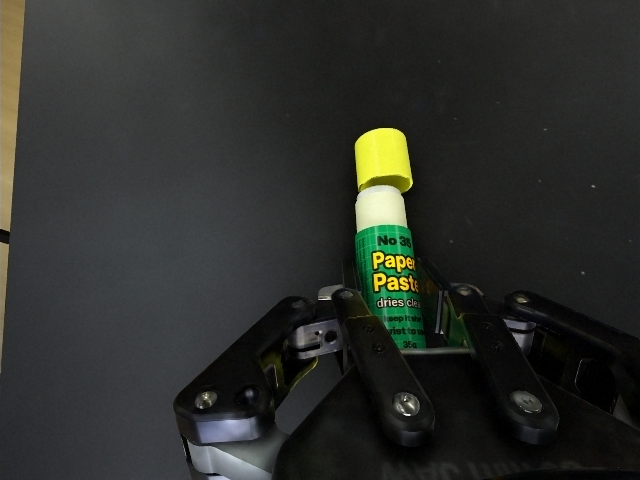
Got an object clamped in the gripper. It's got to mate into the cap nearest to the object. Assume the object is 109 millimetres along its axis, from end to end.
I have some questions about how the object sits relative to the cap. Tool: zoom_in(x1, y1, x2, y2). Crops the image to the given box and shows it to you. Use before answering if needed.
zoom_in(260, 130, 500, 370)
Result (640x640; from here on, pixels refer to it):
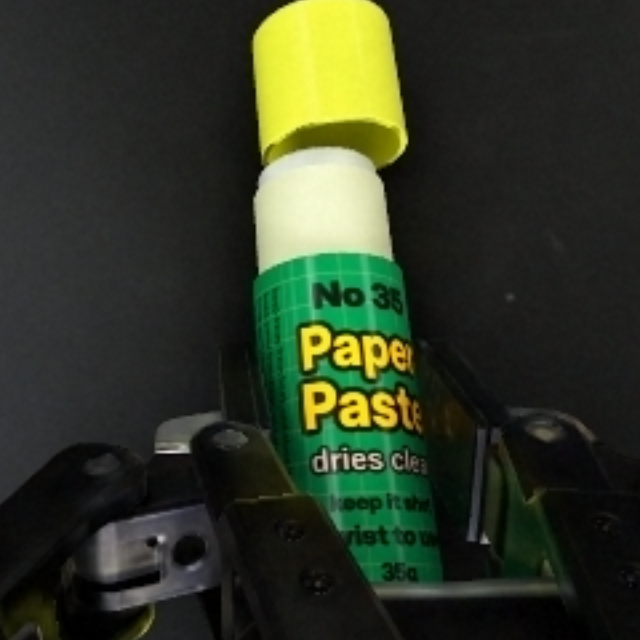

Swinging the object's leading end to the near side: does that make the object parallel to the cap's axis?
Yes

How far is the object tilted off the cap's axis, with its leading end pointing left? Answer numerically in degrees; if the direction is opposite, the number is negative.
-1

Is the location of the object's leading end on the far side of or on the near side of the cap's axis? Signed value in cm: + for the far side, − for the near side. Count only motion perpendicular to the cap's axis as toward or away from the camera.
0.17

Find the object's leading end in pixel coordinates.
(316, 175)

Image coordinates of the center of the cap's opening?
(333, 153)

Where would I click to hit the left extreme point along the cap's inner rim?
(268, 162)

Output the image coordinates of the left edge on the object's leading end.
(258, 183)

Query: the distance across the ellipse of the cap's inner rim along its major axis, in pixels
134 px

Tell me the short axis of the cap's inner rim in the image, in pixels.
58 px

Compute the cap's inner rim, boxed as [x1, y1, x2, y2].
[268, 121, 401, 181]

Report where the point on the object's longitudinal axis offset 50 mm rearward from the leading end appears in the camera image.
(338, 404)

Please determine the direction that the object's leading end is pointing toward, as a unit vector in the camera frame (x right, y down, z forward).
[-0.02, -0.93, 0.37]

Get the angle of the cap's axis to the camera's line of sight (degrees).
64°

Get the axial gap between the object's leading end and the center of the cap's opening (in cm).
0.39 cm

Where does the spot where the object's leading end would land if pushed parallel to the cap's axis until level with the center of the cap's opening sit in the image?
(314, 159)

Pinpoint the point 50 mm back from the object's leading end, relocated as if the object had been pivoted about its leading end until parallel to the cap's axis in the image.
(341, 408)
